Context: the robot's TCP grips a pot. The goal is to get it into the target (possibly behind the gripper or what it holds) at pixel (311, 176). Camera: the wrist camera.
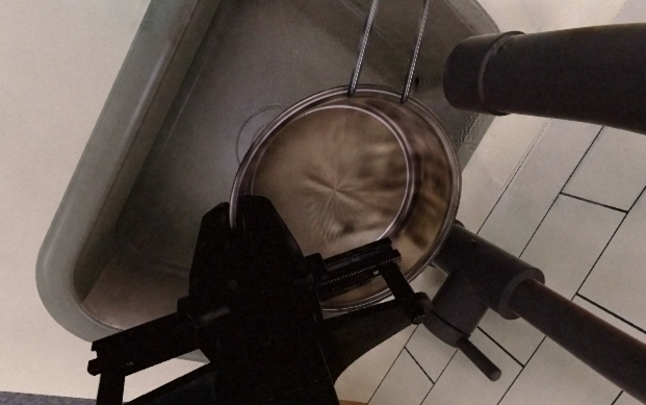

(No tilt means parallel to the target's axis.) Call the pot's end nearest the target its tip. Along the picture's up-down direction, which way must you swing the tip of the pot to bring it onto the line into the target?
Downward
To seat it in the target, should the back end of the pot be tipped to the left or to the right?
right
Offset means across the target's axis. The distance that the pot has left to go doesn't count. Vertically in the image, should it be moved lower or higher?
Higher
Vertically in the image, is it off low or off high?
Low
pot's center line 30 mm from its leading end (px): (358, 214)
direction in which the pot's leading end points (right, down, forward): [-0.31, -0.39, 0.87]
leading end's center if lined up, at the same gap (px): (323, 186)
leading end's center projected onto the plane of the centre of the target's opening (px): (322, 179)
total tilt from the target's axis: 5°
